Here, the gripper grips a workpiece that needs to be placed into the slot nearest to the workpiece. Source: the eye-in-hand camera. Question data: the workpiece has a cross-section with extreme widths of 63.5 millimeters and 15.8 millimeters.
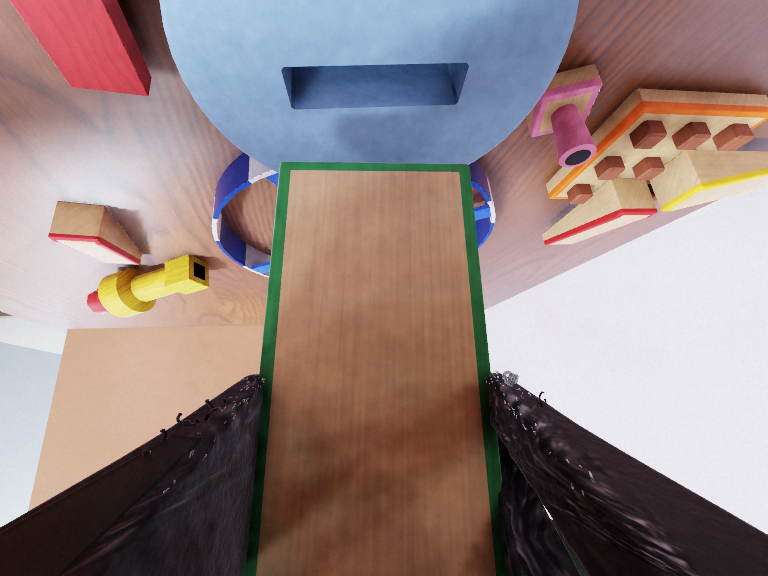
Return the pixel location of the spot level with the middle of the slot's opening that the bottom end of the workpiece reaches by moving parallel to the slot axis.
(369, 102)
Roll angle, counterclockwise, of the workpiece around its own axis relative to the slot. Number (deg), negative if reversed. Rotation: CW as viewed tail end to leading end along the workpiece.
0
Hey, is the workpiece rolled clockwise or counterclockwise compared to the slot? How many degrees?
0°
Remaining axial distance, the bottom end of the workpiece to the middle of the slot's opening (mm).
33 mm
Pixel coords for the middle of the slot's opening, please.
(376, 87)
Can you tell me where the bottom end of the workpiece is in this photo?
(375, 175)
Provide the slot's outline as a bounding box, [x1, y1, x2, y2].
[280, 62, 469, 109]
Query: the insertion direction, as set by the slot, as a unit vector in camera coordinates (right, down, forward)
[-0.08, -0.95, 0.31]
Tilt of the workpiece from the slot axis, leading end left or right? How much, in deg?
right, 4°
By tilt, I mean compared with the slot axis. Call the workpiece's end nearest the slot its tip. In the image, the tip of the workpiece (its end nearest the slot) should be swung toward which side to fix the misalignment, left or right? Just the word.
left
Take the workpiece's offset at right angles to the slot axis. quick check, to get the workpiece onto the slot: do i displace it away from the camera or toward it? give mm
toward the camera, 6 mm
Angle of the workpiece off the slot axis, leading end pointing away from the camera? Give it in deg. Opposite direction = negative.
-1
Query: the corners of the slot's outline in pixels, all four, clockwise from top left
(280, 67), (469, 62), (457, 104), (291, 109)
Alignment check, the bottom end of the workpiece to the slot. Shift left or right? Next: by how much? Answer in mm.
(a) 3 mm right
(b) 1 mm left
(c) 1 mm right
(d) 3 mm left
a
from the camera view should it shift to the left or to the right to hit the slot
to the right
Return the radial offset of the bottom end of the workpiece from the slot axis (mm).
7 mm
